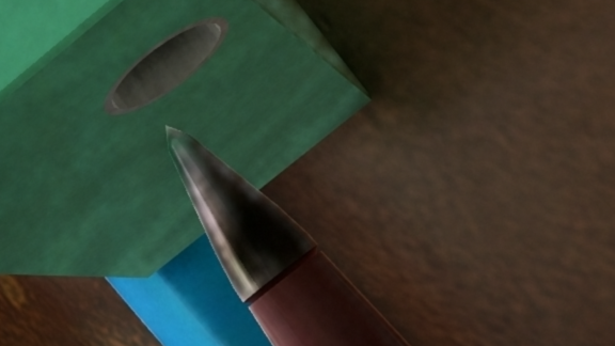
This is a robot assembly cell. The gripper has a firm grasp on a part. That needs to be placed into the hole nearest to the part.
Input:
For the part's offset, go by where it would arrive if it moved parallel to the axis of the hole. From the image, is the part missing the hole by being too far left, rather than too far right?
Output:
Yes
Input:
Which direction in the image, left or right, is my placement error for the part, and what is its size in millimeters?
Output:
Left, 3.2 mm
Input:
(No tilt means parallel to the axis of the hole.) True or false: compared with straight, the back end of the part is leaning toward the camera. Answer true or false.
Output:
false
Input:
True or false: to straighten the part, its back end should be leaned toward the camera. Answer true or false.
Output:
true
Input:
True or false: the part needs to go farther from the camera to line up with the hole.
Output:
True
